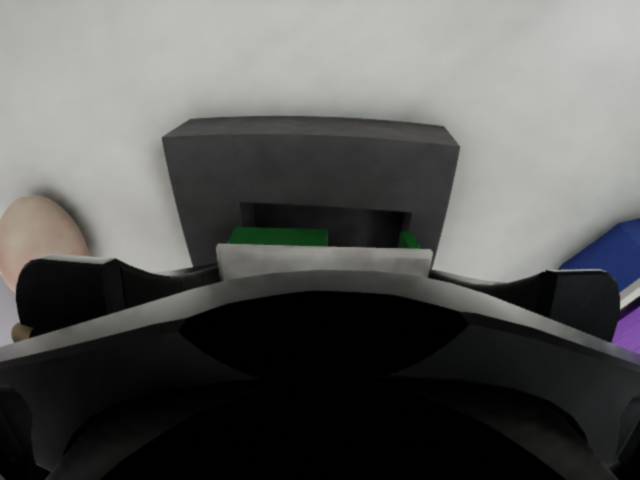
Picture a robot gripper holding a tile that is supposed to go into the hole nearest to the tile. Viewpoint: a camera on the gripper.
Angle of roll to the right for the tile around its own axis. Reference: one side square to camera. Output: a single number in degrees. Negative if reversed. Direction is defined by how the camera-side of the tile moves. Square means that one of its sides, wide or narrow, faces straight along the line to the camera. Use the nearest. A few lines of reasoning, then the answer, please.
Across its leading end, its midline runs from (241, 285) to (401, 289)
Square to the camera, that would run from (241, 288) to (402, 287)
So it's rolled about 2° to the right
Final answer: 2
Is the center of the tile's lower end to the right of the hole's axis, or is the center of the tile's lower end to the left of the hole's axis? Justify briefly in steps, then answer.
Leading end at (321, 288), hole at (323, 261)
Gap along the axis ≈ 10.7 mm
Pushed straight in, it lands at (324, 269)
Its miss has a component of 2.8 px to the right
Scale that way ≈ 2.66 px/mm
Offset = 2.8 / 2.66 = 1.1 mm
Final answer: Right
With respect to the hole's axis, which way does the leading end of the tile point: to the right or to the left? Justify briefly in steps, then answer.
Leading end at (321, 288)
10 mm back along its center line: (321, 305)
If it were straight, that would be at (318, 309)
The difference has a component of 2.7 px to the right
At about 3.02 px/mm, that's 2.7 / 3.02 = 0.9 mm
Its back end leans asin(0.9 / 10) = 5° that way, so its leading end points to the left
Final answer: Left
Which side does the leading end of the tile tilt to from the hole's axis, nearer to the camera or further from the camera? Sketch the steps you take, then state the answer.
Leading end at (321, 288)
10 mm back along its center line: (321, 305)
If it were straight, that would be at (318, 309)
The difference has a component of 3.8 px nearer to the camera
At about 2.01 px/mm, that's 3.8 / 2.01 = 1.9 mm
Its back end leans asin(1.9 / 10) = 11° that way, so its leading end points further from the camera
Final answer: Further
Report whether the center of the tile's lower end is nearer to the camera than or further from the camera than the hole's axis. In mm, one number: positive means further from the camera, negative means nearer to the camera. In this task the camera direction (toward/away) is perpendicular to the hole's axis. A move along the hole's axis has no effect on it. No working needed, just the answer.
3.7
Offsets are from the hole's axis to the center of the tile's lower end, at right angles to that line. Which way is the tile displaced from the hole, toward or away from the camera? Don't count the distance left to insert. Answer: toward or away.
away
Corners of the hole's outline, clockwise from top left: (239, 201), (412, 212), (392, 309), (254, 298)
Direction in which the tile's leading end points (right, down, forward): [0.00, -0.43, 0.90]
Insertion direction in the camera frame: [0.11, -0.58, 0.81]
